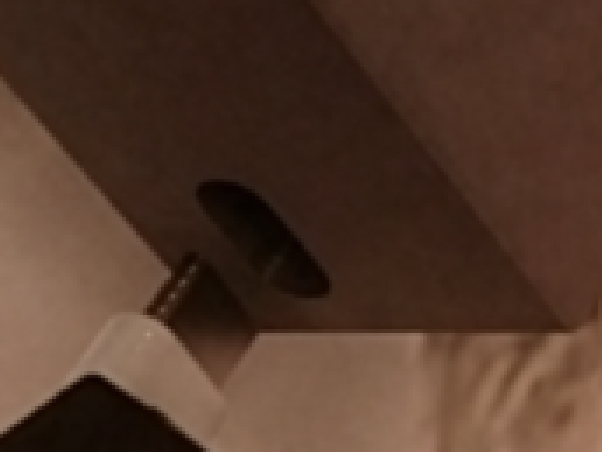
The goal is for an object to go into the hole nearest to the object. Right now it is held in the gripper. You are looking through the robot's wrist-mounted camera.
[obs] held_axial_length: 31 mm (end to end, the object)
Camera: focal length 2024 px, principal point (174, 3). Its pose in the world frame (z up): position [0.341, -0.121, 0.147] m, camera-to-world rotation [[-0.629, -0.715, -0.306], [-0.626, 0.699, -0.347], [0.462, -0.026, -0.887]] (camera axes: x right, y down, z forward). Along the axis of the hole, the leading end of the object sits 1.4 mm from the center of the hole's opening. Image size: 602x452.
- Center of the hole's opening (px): (263, 240)
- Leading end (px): (222, 293)
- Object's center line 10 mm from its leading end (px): (151, 397)
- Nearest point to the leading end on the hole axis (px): (252, 255)
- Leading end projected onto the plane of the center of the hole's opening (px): (232, 278)
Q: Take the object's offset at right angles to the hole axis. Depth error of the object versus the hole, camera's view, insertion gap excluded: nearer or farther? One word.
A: farther
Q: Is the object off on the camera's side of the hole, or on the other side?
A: the other side
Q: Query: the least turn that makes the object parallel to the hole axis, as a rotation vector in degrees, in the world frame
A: [-5, -1, 3]
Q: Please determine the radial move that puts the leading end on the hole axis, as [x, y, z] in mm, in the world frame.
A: [3.3, -1.4, 6.7]
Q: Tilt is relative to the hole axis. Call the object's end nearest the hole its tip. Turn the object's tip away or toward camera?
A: toward
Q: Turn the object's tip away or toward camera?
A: toward
